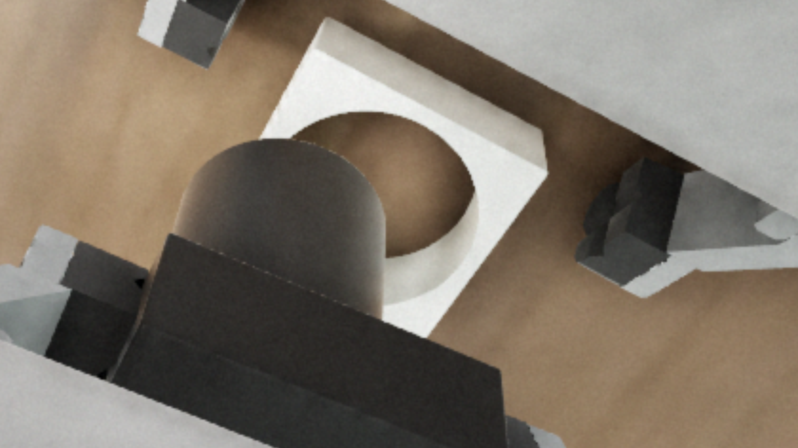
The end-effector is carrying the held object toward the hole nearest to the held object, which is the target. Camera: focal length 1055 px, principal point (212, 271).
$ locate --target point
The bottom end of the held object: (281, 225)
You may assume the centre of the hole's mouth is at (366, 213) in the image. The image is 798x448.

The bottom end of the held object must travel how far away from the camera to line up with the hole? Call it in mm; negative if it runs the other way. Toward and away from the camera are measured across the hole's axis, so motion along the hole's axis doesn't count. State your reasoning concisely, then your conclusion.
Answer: Leading end at (281, 225), hole at (366, 213)
Gap along the axis ≈ 16.9 mm
Pushed straight in, it lands at (295, 183)
Its miss has a component of 12.1 px towards the camera
Scale that way ≈ 4.75 px/mm
Offset = 12.1 / 4.75 = 2.5 mm
So: 2.5
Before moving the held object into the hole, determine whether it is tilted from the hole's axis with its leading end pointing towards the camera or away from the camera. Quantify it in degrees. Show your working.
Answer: Leading end at (281, 225)
30 mm back along its center line: (262, 340)
If it were straight, that would be at (251, 317)
The difference has a component of 20.4 px away from the camera
At about 5.42 px/mm, that's 20.4 / 5.42 = 3.8 mm
Its rear end leans asin(3.8 / 30) = 7° that way, so its leading end points towards the camera
So: 7° towards
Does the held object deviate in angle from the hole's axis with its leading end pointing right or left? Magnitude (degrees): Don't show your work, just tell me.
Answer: 5° left
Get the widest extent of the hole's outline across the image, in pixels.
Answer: 220
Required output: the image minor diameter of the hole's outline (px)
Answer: 194
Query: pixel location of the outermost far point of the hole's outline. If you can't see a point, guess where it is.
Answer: (341, 302)
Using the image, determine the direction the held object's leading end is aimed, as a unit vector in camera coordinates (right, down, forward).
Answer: [0.15, -0.62, 0.77]
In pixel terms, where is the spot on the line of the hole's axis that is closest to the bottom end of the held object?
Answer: (358, 257)
